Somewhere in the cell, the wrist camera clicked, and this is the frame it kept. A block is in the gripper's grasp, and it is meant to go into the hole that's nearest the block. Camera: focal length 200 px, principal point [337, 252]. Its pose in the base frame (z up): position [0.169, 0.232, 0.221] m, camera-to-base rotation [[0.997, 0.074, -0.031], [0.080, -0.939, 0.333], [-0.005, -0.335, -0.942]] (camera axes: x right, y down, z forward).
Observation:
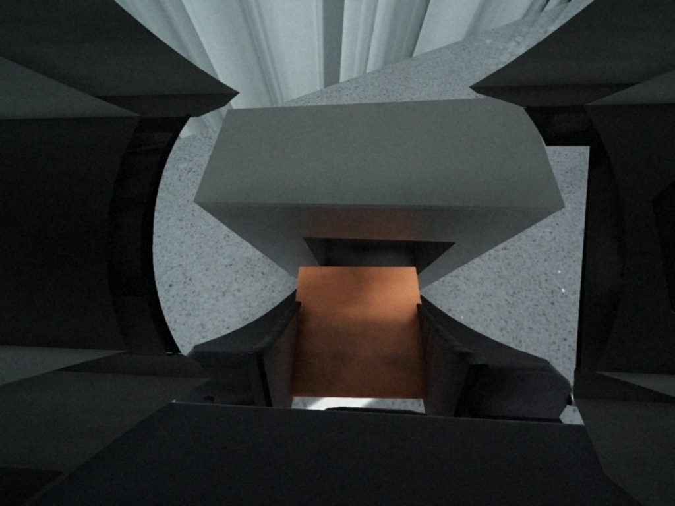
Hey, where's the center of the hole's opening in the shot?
[371, 261]

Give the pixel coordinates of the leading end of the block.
[353, 281]

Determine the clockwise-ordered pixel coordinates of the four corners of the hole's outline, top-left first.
[302, 236], [456, 242], [415, 277], [324, 272]

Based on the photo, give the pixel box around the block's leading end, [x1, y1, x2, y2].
[298, 265, 416, 292]

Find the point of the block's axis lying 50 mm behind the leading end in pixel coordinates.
[355, 367]

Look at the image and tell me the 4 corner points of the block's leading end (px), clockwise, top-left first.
[298, 265], [416, 265], [391, 292], [313, 291]

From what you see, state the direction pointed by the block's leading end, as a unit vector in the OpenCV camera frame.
[0.01, -0.91, 0.41]

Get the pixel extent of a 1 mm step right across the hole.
1.8

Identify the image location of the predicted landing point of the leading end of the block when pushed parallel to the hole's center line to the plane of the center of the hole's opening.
[354, 270]

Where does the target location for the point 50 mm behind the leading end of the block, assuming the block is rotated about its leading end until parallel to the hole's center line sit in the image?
[349, 366]

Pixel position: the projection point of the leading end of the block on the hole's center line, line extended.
[371, 274]

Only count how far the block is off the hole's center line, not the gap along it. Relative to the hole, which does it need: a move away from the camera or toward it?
toward

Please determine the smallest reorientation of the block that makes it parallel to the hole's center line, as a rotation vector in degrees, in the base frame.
[5, 0, -4]

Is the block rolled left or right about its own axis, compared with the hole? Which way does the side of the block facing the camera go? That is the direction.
right

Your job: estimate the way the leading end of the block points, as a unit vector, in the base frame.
[-0.07, 0.99, -0.08]

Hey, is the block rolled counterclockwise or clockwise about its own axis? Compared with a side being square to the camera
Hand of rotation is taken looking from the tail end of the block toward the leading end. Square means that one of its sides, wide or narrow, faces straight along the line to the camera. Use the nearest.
clockwise

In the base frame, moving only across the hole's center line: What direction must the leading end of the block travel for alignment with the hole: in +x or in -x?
+x

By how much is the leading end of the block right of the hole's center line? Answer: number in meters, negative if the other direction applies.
-0.0102

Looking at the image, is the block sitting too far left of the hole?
Yes

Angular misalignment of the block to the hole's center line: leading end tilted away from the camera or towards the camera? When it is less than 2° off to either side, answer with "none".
away

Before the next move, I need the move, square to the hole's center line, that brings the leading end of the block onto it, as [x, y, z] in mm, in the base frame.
[8.0, 0.0, 22.3]

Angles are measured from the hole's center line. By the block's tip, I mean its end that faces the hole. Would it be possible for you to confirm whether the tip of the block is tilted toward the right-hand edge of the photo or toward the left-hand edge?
It is tilted toward the left-hand edge.
